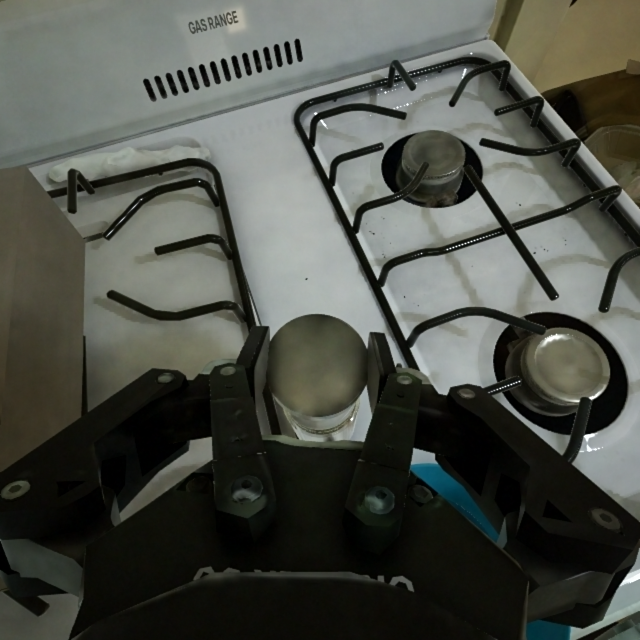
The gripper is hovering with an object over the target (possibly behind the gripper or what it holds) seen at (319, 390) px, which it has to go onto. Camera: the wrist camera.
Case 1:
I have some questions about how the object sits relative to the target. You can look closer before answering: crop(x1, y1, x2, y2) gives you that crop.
crop(230, 330, 400, 500)
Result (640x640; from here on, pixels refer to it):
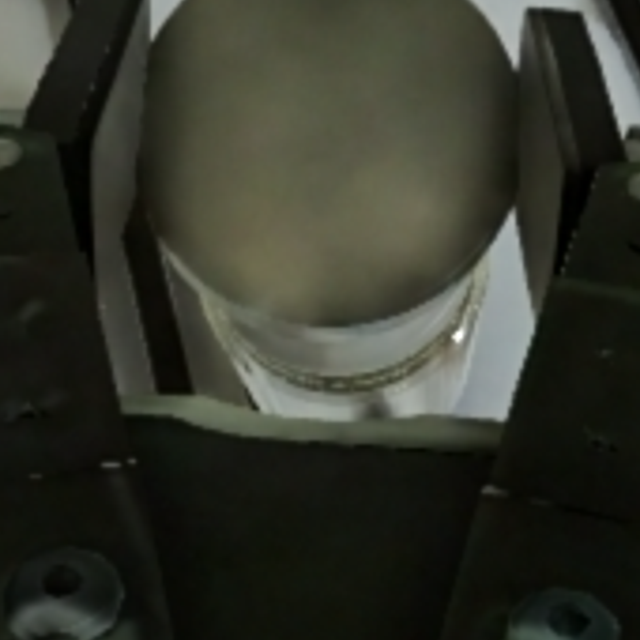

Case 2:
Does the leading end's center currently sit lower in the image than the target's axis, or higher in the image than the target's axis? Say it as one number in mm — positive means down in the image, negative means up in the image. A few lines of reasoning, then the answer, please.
Leading end at (325, 151), target at (337, 226)
Gap along the axis ≈ 29.3 mm
Pushed straight on, it lands at (335, 215)
Its miss has a component of 11.2 px up in the image
Scale that way ≈ 7.14 px/mm
Offset = 11.2 / 7.14 = 1.6 mm
So: -1.6

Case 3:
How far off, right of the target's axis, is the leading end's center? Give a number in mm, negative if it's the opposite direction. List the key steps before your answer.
Leading end at (325, 151), target at (337, 226)
Gap along the axis ≈ 29.3 mm
Pushed straight on, it lands at (335, 215)
Its miss has a component of 2.2 px left
Scale that way ≈ 7.27 px/mm
Offset = 2.2 / 7.27 = 0.3 mm
So: -0.3

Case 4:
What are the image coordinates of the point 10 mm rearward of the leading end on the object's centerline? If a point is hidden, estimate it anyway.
(327, 130)

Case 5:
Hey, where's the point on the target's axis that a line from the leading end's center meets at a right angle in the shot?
(327, 164)

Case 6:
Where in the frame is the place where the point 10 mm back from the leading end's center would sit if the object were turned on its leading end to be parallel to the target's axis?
(321, 125)
